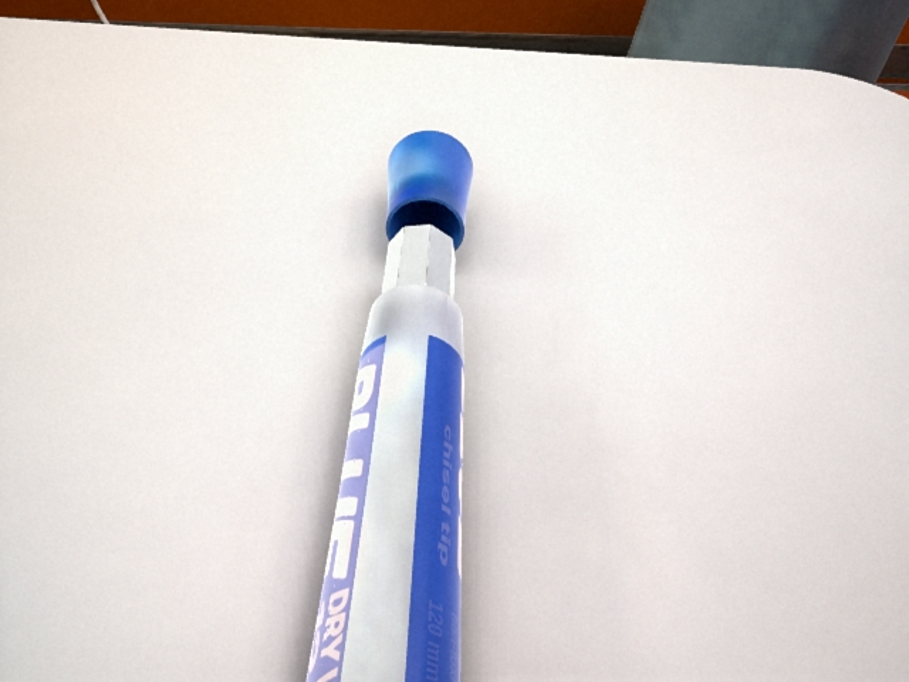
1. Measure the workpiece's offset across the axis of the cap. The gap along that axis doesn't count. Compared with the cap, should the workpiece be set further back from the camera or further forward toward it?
Further back
